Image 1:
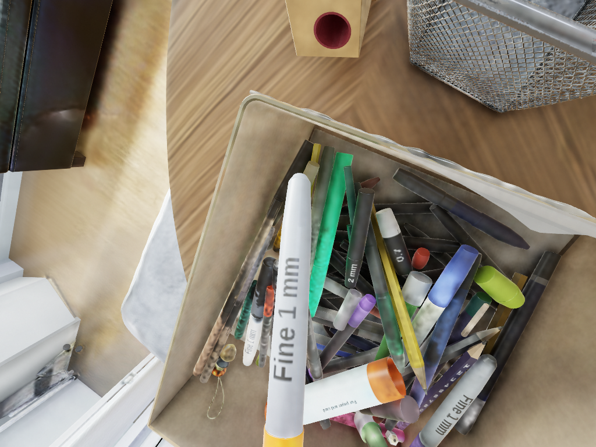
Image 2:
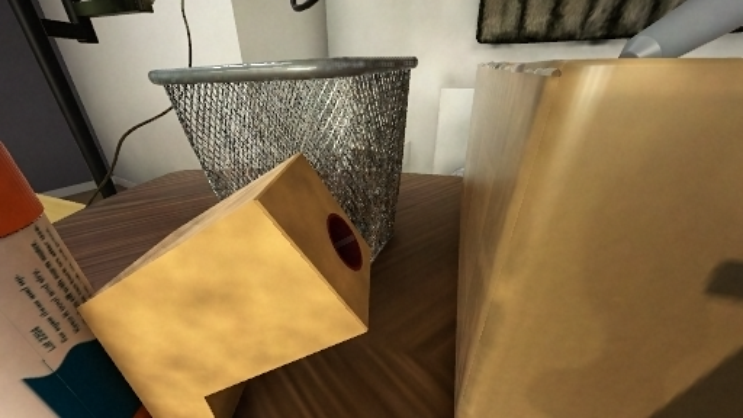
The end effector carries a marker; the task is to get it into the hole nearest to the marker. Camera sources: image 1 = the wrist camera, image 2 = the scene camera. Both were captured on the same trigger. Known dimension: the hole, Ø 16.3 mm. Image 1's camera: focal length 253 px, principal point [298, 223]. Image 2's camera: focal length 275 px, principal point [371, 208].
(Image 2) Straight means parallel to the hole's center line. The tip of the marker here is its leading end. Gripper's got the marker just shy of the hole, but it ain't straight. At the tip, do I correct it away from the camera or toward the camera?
Away
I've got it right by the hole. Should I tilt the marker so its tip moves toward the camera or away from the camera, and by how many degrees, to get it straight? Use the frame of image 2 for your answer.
Tip away from the camera, 10°
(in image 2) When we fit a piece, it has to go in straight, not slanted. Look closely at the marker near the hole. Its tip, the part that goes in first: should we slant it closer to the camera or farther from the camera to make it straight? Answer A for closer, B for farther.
B
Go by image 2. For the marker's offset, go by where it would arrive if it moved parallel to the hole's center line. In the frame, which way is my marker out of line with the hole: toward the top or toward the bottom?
top
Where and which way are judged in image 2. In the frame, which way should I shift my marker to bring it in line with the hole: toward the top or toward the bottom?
bottom
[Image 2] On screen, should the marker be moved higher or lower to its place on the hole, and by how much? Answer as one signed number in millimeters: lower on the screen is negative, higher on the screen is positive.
-7 mm
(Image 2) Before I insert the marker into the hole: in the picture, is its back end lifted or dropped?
Lifted
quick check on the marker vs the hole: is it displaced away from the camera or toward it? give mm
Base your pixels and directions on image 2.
away from the camera, 1 mm
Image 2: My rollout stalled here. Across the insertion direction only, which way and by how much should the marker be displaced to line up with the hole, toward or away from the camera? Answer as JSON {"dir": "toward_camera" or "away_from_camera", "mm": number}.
{"dir": "toward_camera", "mm": 1}
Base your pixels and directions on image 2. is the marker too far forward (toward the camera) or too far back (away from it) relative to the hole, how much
too far back, 1 mm
